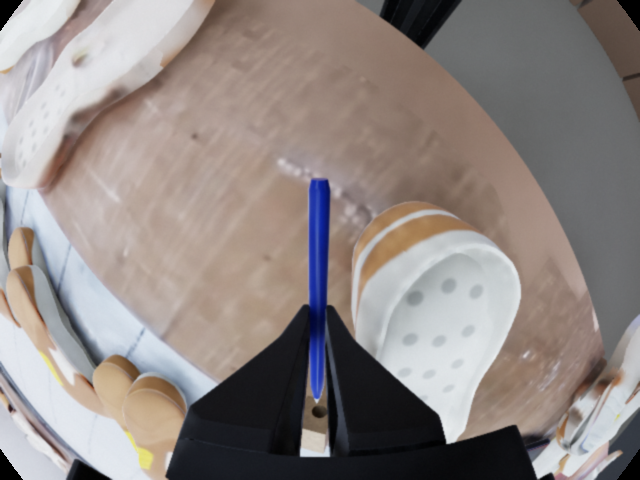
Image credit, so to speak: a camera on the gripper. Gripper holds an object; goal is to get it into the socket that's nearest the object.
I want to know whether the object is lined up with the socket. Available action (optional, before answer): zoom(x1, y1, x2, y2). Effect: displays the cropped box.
zoom(260, 360, 360, 460)
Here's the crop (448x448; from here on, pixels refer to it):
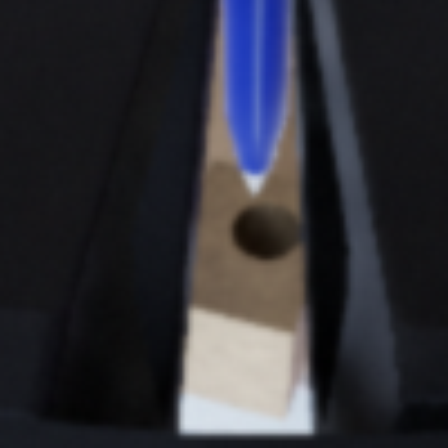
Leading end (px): x=255, y=190
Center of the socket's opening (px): x=266, y=231
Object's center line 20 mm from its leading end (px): x=256, y=111
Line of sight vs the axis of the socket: 29°
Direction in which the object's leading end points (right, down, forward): [-0.01, 0.92, 0.39]
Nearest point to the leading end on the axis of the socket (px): x=267, y=199
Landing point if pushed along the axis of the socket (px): x=254, y=222

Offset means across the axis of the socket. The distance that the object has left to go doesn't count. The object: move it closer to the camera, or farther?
Closer

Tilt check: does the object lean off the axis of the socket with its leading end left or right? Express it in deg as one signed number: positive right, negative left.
0

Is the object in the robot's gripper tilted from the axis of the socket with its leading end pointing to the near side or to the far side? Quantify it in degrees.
1° to the near side
